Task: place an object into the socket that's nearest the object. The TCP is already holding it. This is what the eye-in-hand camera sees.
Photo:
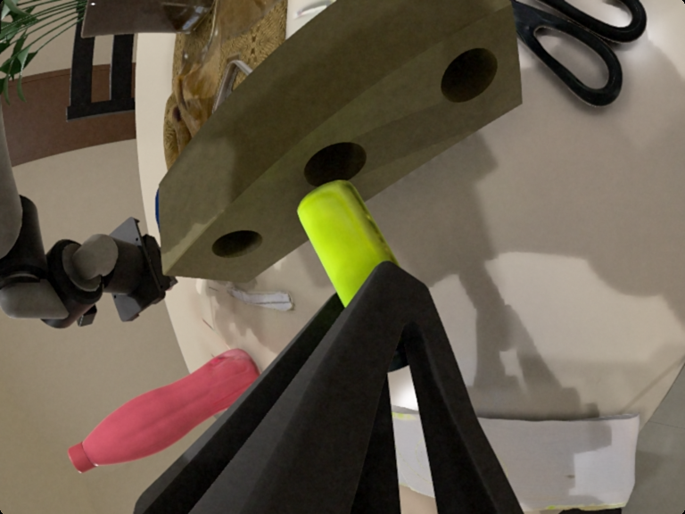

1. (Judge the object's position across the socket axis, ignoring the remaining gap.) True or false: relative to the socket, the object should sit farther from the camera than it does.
False
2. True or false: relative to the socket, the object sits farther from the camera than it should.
True
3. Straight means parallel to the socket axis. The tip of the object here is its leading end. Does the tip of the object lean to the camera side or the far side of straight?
It leans to the camera side, by 10°.
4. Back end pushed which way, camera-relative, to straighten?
Toward the camera.
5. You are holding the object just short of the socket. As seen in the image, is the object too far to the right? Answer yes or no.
No
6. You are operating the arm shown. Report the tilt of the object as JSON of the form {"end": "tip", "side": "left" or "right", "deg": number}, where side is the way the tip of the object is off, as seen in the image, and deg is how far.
{"end": "tip", "side": "left", "deg": 6}
